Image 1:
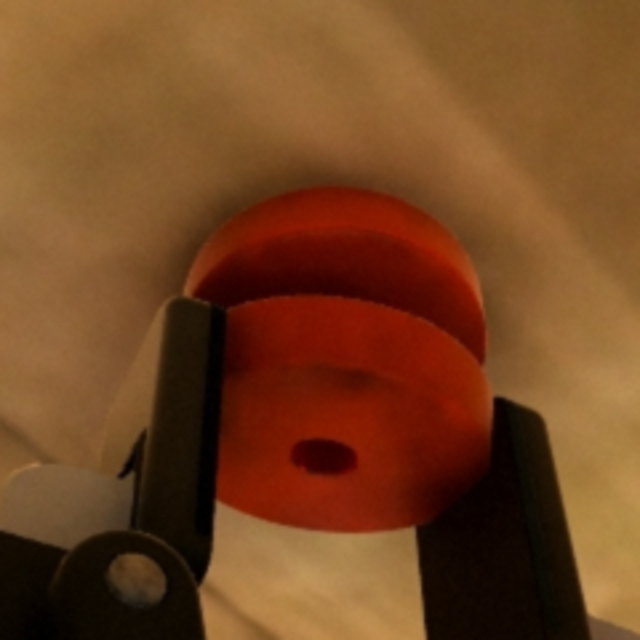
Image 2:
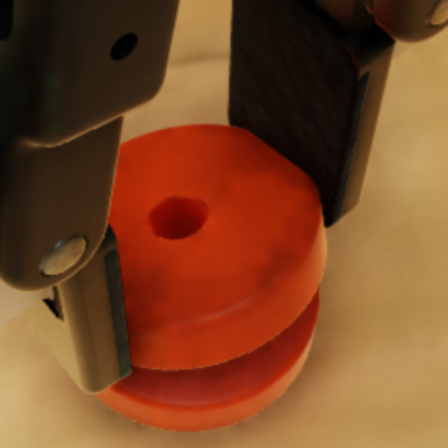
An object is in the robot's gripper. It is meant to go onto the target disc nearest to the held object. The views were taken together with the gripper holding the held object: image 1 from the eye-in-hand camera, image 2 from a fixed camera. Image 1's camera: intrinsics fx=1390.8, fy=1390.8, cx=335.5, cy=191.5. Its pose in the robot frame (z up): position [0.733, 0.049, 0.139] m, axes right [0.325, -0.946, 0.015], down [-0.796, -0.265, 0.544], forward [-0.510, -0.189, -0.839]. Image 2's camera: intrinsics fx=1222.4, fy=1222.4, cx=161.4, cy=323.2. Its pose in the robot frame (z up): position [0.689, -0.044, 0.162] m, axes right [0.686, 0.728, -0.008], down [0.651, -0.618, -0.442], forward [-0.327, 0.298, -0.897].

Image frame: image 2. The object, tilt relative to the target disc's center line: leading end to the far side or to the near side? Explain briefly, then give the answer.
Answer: If it were straight, the object would be seen about 29° from end-on
It's seen about 43° from end-on
Its tail end leans 43 - 29 = 14° to the far side, so its leading end points to the near side
=> Near side
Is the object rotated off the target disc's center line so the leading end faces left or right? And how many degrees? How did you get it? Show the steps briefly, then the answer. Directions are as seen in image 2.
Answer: Leading end at (190,264)
10 mm back along its center line: (176,212)
If it were straight, that would be at (191,226)
The difference has a component of 15.2 px left
At about 7.75 px/mm, that's 15.2 / 7.75 = 2.0 mm
Its tail end leans asin(2.0 / 10) = 12° that way, so its leading end points right
=> 12° right
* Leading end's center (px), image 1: (332,388)
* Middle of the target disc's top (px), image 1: (333,354)
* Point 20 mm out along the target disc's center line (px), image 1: (335,473)
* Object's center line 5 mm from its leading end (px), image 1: (327,425)
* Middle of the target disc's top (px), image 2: (188,286)
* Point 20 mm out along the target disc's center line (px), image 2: (189,212)
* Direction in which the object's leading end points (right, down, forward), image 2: [0.20, 0.63, 0.75]
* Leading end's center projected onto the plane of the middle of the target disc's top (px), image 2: (190,286)
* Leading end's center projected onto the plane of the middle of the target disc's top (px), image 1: (331,352)
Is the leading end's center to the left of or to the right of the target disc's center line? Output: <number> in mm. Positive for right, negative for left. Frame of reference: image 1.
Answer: -0.2
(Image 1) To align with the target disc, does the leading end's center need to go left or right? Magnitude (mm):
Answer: 0.2 mm right
